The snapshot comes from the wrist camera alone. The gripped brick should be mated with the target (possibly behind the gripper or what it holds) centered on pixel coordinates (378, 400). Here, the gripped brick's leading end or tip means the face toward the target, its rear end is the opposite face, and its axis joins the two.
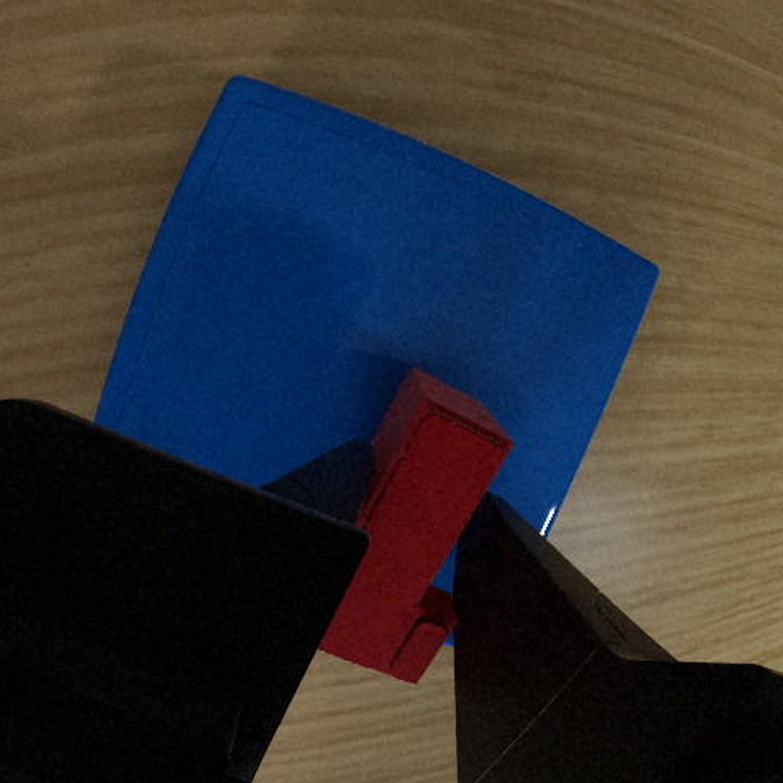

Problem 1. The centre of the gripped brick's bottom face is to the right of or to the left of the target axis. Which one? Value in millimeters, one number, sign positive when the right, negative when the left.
1.0
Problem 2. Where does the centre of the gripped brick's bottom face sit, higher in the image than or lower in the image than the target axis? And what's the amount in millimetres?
lower, 17.0 mm
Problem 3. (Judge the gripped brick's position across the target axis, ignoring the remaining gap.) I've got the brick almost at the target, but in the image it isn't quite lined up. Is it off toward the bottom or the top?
bottom
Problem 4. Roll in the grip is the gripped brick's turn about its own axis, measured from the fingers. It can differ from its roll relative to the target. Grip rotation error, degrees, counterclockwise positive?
-3°
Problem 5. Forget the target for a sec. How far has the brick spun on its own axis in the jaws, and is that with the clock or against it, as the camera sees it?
3 degrees with the clock
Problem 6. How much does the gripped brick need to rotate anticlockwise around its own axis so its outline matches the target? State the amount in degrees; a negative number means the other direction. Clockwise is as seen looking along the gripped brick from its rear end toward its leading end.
5
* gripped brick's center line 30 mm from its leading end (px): (398, 552)
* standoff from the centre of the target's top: 5.3 mm
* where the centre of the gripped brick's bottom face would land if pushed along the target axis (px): (384, 477)
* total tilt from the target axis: 12°
